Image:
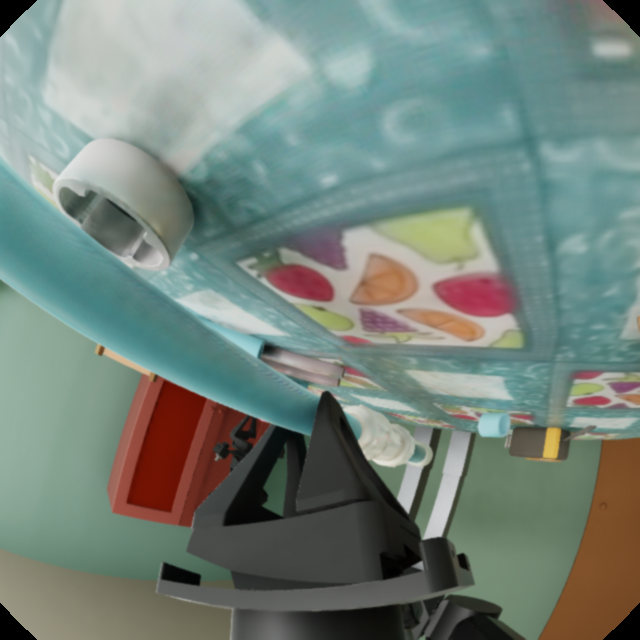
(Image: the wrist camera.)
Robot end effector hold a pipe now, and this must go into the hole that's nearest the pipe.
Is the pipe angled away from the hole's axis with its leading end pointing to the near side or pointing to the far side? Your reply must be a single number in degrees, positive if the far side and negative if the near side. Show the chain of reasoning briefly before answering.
Leading end at x=347, y=430
50 mm back along its center line: x=312, y=415
If it were straight, that would be at x=303, y=411
The difference has a component of 9.5 px to the near side
At about 1.47 px/mm, that's 9.5 / 1.47 = 6.5 mm
Its back end leans asin(6.5 / 50) = 7° that way, so its leading end points to the far side
Final answer: 7

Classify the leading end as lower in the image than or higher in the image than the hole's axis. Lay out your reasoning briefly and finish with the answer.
Leading end at x=347, y=430, hole at x=350, y=428
Gap along the axis ≈ 8.3 mm
Pushed straight in, it lands at x=353, y=433
Its miss has a component of 3.3 px toward the bottom of the picture
Scale that way ≈ 1.43 px/mm
Offset = 3.3 / 1.43 = 2.3 mm
Final answer: Lower

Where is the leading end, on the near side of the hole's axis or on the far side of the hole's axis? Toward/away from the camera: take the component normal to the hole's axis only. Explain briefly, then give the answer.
Leading end at x=347, y=430, hole at x=350, y=428
Gap along the axis ≈ 8.3 mm
Pushed straight in, it lands at x=353, y=433
Its miss has a component of 5.2 px to the near side
Scale that way ≈ 1.24 px/mm
Offset = 5.2 / 1.24 = 4.2 mm
Final answer: Near side

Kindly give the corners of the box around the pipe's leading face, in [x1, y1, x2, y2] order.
[333, 415, 362, 446]

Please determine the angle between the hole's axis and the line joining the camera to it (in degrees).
31°
